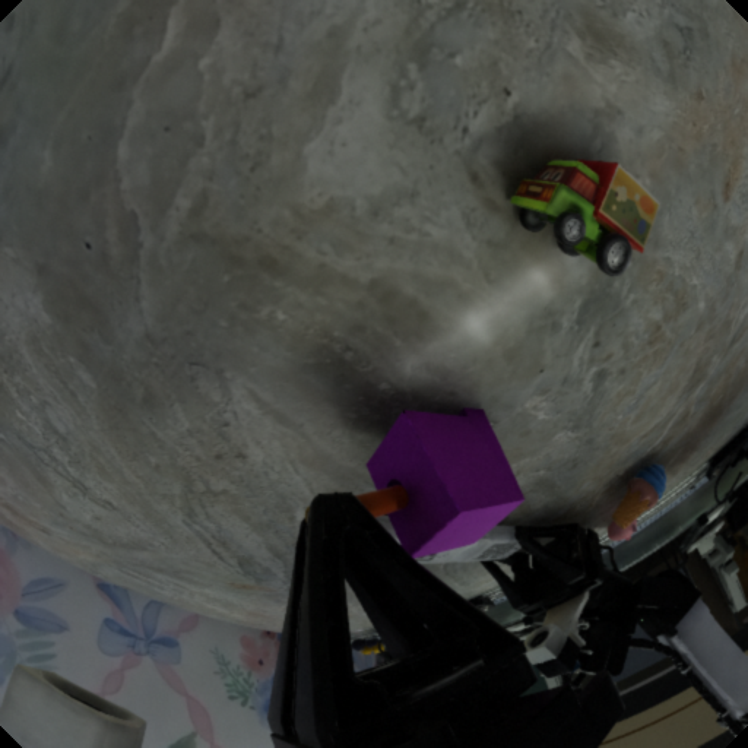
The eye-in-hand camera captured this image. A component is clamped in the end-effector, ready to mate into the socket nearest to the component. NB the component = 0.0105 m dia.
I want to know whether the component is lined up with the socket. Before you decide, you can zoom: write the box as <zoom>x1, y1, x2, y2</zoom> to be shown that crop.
<zoom>310, 440, 460, 590</zoom>
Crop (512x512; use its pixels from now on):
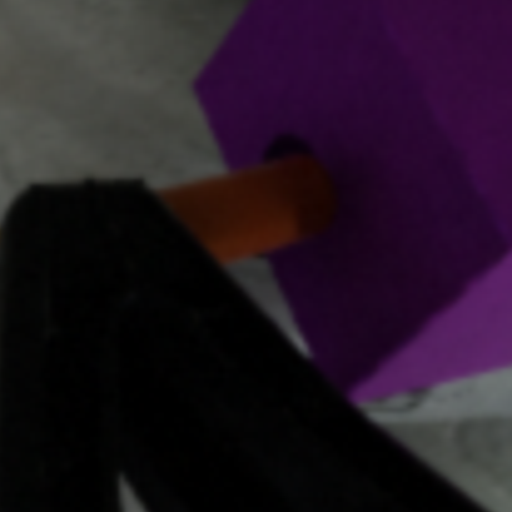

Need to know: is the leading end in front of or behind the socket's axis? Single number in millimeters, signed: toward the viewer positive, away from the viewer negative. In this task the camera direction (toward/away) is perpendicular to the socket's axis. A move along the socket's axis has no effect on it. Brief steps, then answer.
Leading end at (311, 193), socket at (289, 182)
Gap along the axis ≈ 2.0 mm
Pushed straight in, it lands at (324, 192)
Its miss has a component of 34.1 px toward the viewer
Scale that way ≈ 4.85 px/mm
Offset = 34.1 / 4.85 = 7.0 mm
Answer: 7.0

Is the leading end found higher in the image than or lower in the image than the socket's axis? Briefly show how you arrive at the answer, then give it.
Leading end at (311, 193), socket at (289, 182)
Gap along the axis ≈ 2.0 mm
Pushed straight in, it lands at (324, 192)
Its miss has a component of 11.9 px toward the bottom of the picture
Scale that way ≈ 7.75 px/mm
Offset = 11.9 / 7.75 = 1.5 mm
Answer: lower

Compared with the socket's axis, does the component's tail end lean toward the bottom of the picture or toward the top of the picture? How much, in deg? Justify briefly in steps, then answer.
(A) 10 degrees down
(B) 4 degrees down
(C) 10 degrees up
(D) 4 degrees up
Leading end at (311, 193)
10 mm back along its center line: (250, 211)
If it were straight, that would be at (245, 197)
The difference has a component of 13.7 px toward the bottom of the picture
At about 8.29 px/mm, that's 13.7 / 8.29 = 1.7 mm
Its tail end leans asin(1.7 / 10) = 10° that way, so its leading end points toward the top of the picture
Answer: A
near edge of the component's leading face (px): (340, 190)
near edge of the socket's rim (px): (320, 180)
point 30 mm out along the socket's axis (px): (81, 191)
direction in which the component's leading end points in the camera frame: [0.77, 0.01, 0.64]
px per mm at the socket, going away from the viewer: 4.7
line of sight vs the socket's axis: 53 degrees
